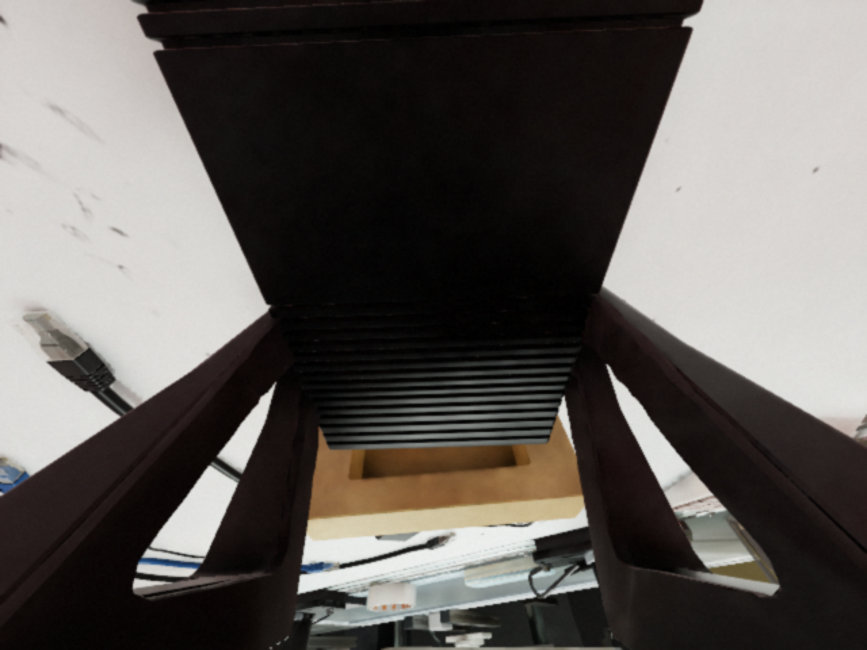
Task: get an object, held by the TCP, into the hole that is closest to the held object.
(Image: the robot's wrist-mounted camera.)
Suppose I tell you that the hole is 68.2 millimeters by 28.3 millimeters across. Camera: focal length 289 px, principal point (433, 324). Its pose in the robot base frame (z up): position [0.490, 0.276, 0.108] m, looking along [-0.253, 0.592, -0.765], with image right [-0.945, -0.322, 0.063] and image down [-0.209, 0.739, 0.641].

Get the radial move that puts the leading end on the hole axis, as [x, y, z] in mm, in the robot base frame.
[0.3, 0.1, -4.5]
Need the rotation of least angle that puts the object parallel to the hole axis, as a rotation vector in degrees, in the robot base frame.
[-3, -1, 1]
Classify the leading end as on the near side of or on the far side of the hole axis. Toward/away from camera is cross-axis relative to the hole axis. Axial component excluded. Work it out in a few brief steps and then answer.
Leading end at (437, 412), hole at (437, 436)
Gap along the axis ≈ 24.3 mm
Pushed straight in, it lands at (439, 447)
Its miss has a component of 10.7 px to the near side
Scale that way ≈ 2.39 px/mm
Offset = 10.7 / 2.39 = 4.5 mm
Answer: near side
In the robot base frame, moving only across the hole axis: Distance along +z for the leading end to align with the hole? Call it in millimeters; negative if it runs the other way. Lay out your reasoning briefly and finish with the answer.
Move right ≈ -0.4 mm, along [-0.93, -0.36, 0.02]
Move to the far side ≈ 4.5 mm, along [-0.02, -0.01, -1.00]
z: -0.4 × 0.02 + 4.5 × -1.0 = -4.5 mm
Answer: -4.5
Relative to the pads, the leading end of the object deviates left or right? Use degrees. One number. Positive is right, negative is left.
-1
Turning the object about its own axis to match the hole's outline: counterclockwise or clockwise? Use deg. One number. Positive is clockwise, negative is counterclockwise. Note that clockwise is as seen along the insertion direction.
-3
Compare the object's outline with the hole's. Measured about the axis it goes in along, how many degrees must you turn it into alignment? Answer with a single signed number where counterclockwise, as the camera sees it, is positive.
+3 degrees
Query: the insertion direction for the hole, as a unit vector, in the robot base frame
[-0.36, 0.93, 0.00]
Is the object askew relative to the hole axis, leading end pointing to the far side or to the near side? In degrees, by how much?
near side, 3 degrees
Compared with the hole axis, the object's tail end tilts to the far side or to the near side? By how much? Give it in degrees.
far side, 3 degrees
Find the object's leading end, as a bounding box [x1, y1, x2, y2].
[327, 379, 549, 453]
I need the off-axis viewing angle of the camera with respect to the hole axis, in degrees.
29 degrees
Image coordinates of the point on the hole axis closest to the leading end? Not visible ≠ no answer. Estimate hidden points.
(435, 401)
